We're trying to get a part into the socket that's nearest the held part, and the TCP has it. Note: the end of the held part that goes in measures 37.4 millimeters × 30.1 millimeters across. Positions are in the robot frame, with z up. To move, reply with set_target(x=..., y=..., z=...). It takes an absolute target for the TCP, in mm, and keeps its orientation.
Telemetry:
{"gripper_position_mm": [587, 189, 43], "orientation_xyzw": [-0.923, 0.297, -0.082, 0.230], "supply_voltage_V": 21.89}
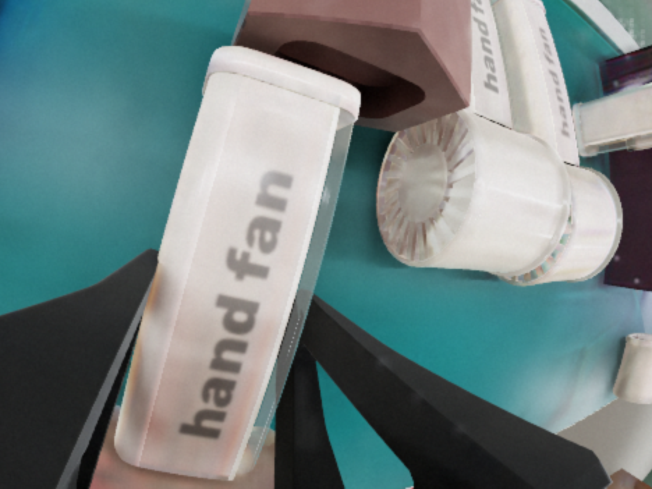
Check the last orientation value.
[-0.923, 0.297, -0.082, 0.230]
